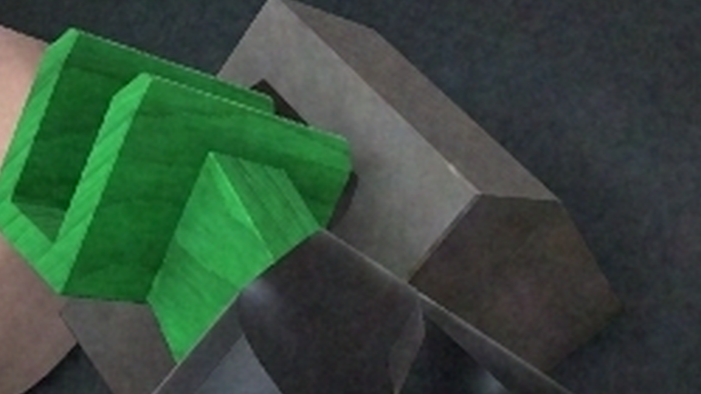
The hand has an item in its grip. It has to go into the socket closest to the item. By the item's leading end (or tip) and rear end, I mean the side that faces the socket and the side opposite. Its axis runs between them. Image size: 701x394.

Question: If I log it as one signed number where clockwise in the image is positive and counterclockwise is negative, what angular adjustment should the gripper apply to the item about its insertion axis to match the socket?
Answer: 16.5°
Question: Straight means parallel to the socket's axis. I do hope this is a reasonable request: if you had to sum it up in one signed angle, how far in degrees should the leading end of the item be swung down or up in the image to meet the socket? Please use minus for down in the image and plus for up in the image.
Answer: +7.1°
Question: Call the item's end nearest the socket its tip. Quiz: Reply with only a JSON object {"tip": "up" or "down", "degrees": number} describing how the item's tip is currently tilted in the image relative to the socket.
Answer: {"tip": "down", "degrees": 7.1}
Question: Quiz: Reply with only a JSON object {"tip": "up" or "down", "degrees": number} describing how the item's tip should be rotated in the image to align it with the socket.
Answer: {"tip": "up", "degrees": 7.1}
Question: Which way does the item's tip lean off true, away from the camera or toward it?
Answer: Toward
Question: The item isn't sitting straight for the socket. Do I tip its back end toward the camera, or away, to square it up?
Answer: Toward
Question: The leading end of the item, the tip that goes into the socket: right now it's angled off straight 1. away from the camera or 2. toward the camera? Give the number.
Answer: 2
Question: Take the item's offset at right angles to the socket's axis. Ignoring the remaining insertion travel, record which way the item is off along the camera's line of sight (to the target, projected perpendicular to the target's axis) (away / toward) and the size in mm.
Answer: Toward, 8 mm
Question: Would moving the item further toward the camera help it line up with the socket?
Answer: No
